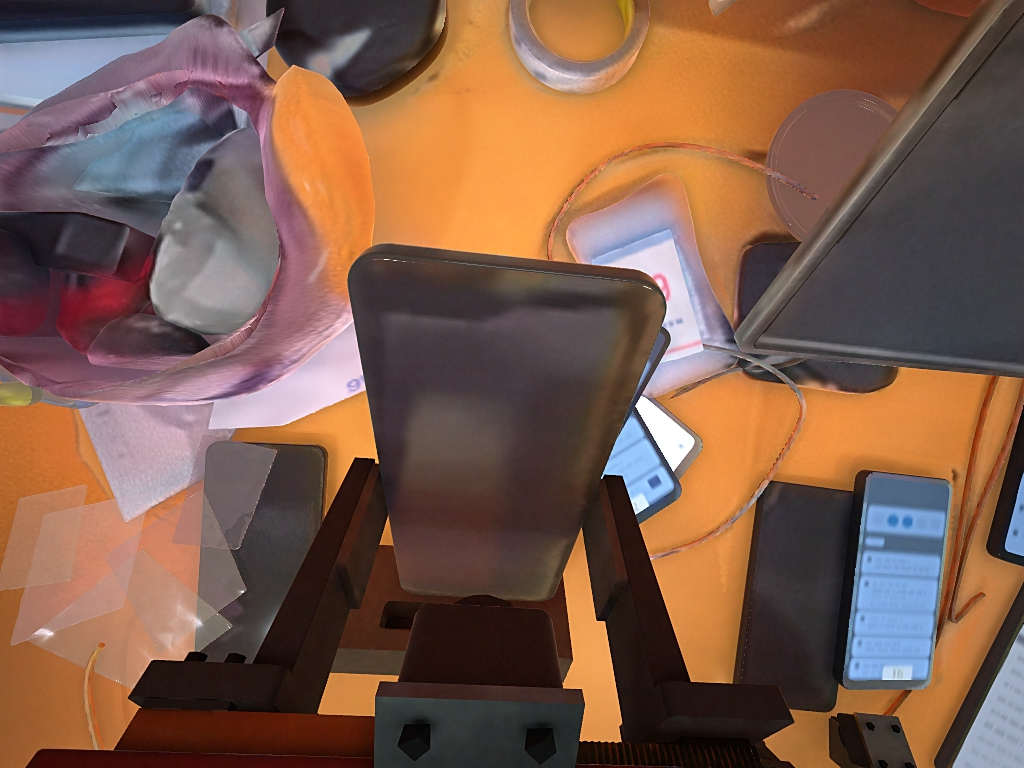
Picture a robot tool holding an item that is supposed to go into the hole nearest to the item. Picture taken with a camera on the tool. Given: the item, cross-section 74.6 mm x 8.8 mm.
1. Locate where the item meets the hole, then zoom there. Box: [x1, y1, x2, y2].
[160, 150, 710, 700]
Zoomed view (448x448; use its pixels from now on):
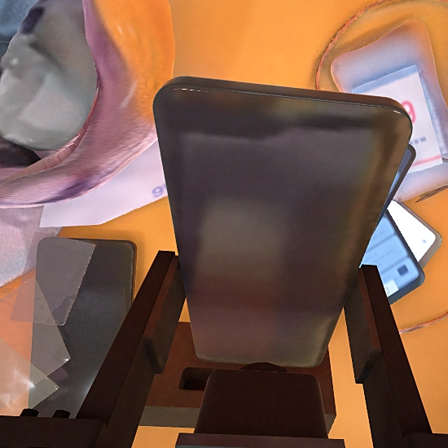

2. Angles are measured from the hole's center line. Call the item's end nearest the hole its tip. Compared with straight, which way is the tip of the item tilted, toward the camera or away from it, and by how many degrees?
Away from the camera, 6°

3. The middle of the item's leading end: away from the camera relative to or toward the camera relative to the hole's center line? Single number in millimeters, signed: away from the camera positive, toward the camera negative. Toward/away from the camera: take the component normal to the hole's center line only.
2

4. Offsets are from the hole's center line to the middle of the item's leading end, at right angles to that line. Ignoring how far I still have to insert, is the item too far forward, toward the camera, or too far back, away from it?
It's too far back.

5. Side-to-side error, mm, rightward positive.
9 mm

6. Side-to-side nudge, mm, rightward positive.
-9 mm

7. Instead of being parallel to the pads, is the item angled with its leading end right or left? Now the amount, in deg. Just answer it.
0°
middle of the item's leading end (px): [259, 358]
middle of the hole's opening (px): [243, 381]
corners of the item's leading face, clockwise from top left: [206, 347], [312, 354], [313, 368], [203, 362]
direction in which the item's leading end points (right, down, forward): [-0.10, 0.77, 0.63]
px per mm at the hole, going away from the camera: 1.6
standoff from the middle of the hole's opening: 25 mm
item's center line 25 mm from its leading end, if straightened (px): [262, 334]
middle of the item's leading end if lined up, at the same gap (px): [244, 360]
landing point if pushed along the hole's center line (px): [256, 379]
